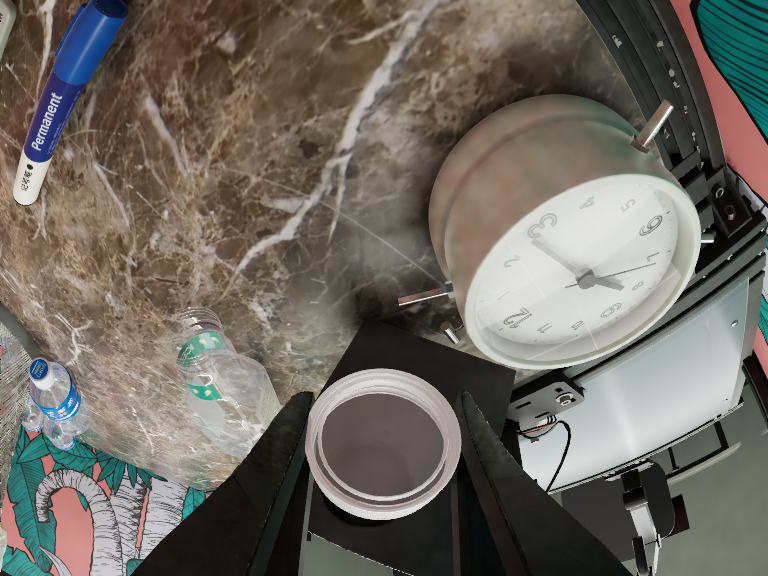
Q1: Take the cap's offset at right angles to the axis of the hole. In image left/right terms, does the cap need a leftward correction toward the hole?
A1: Yes

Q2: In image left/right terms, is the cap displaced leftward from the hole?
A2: No

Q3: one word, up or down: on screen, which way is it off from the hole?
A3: down
